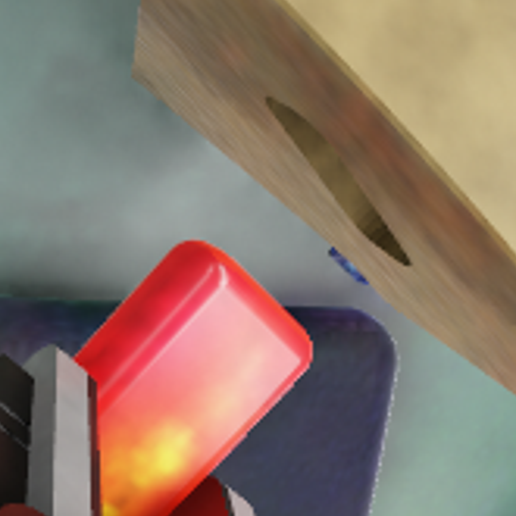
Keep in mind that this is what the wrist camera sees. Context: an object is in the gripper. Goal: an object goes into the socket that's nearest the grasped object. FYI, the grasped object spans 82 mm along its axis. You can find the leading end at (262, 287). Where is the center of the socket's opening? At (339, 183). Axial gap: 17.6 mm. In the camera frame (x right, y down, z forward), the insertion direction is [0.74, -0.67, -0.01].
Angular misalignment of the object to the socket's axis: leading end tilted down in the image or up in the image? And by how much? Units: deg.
5° up

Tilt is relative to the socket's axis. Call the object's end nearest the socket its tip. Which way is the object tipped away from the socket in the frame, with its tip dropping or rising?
rising

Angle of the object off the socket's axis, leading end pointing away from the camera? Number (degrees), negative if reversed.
-3

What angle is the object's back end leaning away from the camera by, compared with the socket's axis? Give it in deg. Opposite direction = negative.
3
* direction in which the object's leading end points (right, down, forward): [0.67, -0.74, -0.05]
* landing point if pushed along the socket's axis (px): (358, 199)
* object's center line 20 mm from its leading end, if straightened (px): (150, 389)
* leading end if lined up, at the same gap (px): (244, 270)
